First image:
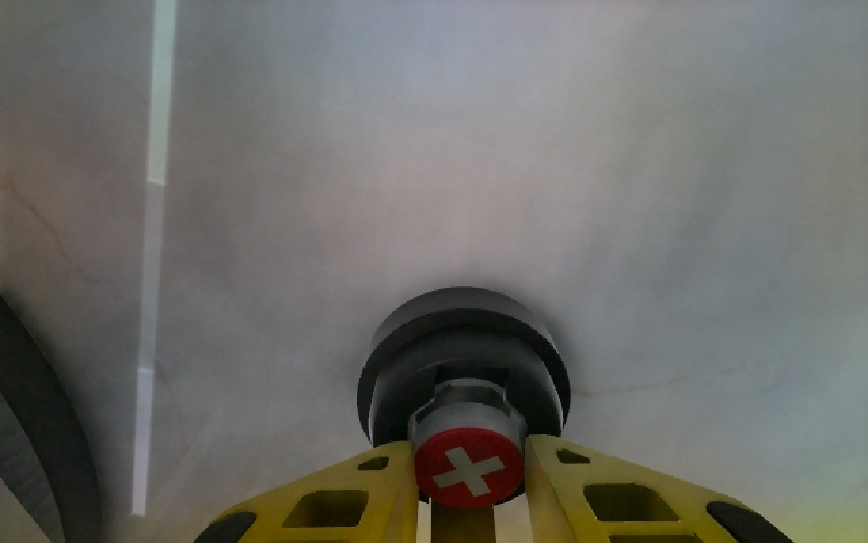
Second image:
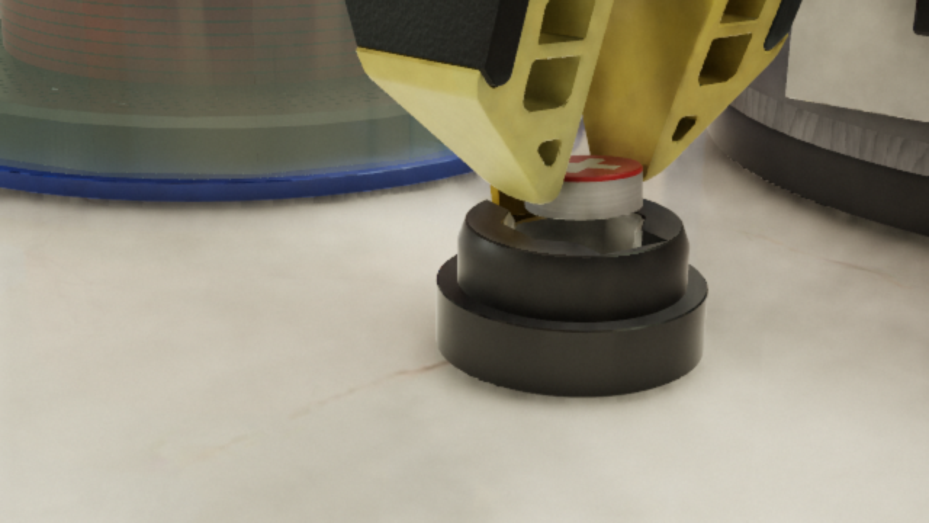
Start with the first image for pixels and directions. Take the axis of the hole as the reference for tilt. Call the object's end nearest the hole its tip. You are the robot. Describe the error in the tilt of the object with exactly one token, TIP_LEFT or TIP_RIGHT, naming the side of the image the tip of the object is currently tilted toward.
TIP_RIGHT
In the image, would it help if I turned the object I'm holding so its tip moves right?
No
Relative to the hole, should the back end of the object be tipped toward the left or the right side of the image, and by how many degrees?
Toward the right side, 1.7 degrees
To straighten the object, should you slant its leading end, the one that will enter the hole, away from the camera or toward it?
away
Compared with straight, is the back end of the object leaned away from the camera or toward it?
Away from the camera
